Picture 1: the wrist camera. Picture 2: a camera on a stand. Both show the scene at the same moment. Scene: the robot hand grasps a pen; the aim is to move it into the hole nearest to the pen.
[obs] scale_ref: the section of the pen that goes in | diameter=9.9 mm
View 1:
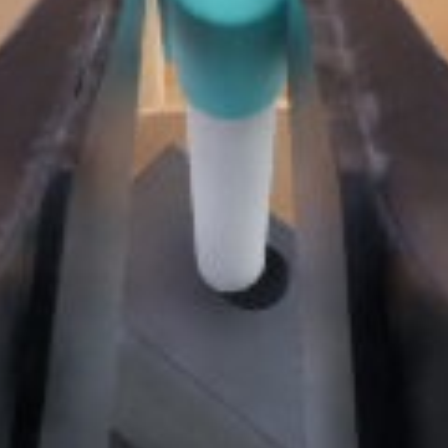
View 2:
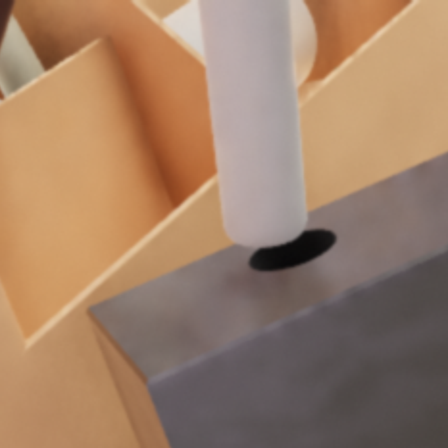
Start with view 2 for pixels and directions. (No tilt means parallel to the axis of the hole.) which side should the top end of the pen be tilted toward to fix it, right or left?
left
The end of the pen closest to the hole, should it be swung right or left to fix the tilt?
It should be swung right.
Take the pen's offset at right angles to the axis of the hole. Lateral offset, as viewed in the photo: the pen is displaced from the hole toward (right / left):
Left
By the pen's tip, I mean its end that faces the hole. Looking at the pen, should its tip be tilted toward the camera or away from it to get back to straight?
toward
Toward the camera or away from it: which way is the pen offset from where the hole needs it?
Toward
